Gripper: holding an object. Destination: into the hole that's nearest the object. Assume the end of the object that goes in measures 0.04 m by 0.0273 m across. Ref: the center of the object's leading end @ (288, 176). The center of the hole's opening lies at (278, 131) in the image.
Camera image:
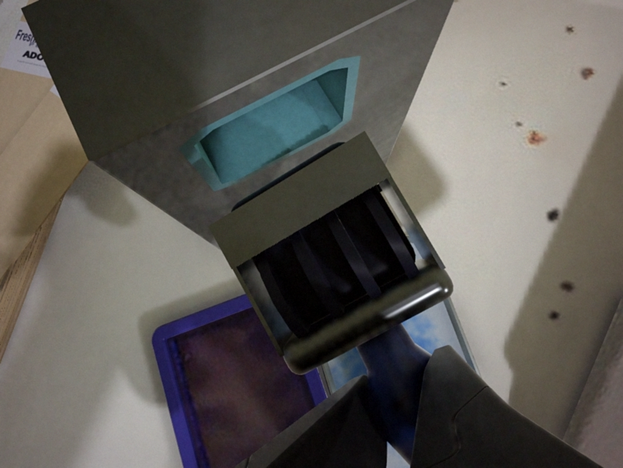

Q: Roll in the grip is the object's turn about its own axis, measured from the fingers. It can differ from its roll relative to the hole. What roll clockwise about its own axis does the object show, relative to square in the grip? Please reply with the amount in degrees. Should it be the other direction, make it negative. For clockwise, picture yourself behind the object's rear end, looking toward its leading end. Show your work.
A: Across its leading end, its midline runs from (234, 209) to (344, 142)
Square in the fingers, that would run from (242, 209) to (341, 138)
So it's rolled about 16° clockwise
Answer: 16
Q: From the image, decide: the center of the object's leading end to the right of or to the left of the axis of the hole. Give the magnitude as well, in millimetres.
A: 3.8 mm left
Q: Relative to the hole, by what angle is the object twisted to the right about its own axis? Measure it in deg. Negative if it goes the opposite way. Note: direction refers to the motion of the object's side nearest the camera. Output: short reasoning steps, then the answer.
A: Across its leading end, its midline runs from (234, 209) to (344, 142)
Matched to the hole, that would run from (230, 207) to (344, 146)
So it's rolled about 12° to the left
Answer: -12
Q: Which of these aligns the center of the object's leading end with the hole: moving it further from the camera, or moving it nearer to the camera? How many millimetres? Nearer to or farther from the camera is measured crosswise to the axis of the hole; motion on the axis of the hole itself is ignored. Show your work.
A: Leading end at (288, 176), hole at (278, 131)
Gap along the axis ≈ 17.4 mm
Pushed straight in, it lands at (256, 121)
Its miss has a component of 20.3 px nearer to the camera
Scale that way ≈ 1.89 px/mm
Offset = 20.3 / 1.89 = 10.7 mm
Answer: 10.7 mm further
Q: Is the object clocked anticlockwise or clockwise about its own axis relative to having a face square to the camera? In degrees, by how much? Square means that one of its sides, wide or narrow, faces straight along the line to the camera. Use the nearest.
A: 6° anticlockwise
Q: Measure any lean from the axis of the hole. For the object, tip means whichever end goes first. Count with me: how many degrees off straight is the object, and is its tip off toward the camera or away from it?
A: 8 degrees, toward the camera.
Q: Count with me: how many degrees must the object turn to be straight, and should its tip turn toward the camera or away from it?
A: 8 degrees, away from the camera.
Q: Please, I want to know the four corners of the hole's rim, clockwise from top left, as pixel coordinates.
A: (190, 141), (348, 60), (342, 124), (224, 186)
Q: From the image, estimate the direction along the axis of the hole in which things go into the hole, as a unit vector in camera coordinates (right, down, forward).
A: [-0.49, -0.85, 0.21]
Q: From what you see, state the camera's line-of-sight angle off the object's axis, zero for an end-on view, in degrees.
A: 76
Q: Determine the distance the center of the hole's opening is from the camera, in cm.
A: 11.0 cm
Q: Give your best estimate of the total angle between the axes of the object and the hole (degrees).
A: 8
